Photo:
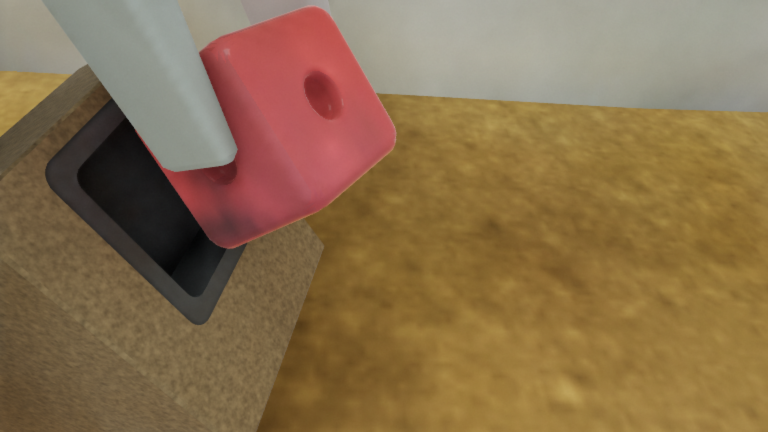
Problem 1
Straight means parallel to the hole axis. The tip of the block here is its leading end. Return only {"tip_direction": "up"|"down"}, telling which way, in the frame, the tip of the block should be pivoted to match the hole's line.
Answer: {"tip_direction": "up"}
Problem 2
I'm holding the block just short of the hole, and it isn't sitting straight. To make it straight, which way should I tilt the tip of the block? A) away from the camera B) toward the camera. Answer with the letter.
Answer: B
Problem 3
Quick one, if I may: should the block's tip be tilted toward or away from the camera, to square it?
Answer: Toward
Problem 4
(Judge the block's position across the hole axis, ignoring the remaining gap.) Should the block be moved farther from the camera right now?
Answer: No
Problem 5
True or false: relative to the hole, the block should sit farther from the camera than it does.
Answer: False
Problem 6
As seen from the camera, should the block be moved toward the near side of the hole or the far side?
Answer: near
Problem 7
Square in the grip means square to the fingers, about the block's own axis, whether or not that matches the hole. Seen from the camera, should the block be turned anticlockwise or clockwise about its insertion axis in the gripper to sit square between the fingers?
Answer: Anticlockwise
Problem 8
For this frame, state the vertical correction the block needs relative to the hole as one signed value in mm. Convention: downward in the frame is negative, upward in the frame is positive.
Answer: -3.0 mm
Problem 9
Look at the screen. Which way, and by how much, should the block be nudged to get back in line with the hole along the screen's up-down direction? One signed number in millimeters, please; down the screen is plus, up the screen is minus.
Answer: +3.0 mm
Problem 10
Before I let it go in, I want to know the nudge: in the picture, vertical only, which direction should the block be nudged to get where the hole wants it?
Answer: Down
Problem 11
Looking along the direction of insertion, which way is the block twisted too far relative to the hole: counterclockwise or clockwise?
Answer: clockwise
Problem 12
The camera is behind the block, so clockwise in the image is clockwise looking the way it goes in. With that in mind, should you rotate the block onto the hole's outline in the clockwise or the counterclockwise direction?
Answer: Rotate it in the counterclockwise direction.
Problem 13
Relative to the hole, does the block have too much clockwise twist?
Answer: Yes.
